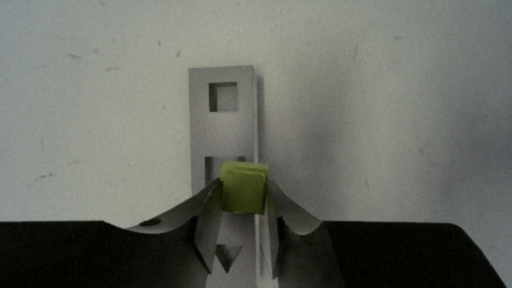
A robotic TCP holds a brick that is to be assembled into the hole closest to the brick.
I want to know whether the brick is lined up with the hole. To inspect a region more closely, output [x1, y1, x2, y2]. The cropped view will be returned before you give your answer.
[160, 90, 310, 240]
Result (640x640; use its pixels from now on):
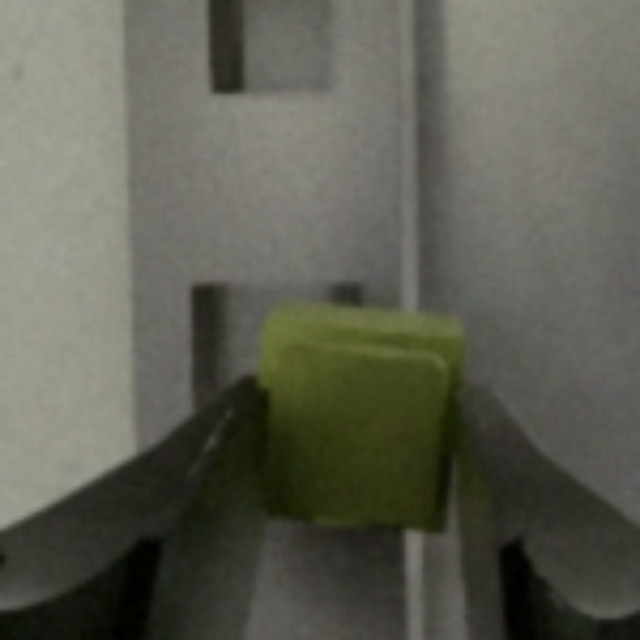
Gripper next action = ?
Swing the brick's tail end 6° left and 3° up in the image, pivoting on its leading end. Roll it 7° counterclockwise, as seen from its tail end. Move the brick 1.72 cm left and 0.30 cm up in the image. Then guide it straight in.
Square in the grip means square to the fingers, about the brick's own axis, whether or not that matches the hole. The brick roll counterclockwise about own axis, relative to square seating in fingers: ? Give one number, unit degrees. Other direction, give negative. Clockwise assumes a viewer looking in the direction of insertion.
-5
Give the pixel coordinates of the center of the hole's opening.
x=276, y=369
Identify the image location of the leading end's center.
x=361, y=396
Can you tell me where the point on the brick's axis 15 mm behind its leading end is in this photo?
x=356, y=420
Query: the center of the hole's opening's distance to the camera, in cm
16.8 cm
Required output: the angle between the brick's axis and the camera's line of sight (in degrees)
15°
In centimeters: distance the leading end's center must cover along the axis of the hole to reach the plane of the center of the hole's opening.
Unclear from this far: about 0.00 to 1.10 cm. A closer look would settle it.
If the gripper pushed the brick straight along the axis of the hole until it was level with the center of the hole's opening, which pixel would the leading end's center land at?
x=367, y=387
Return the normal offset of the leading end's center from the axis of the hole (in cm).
1.74 cm
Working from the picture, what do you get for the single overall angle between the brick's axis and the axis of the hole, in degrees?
7°
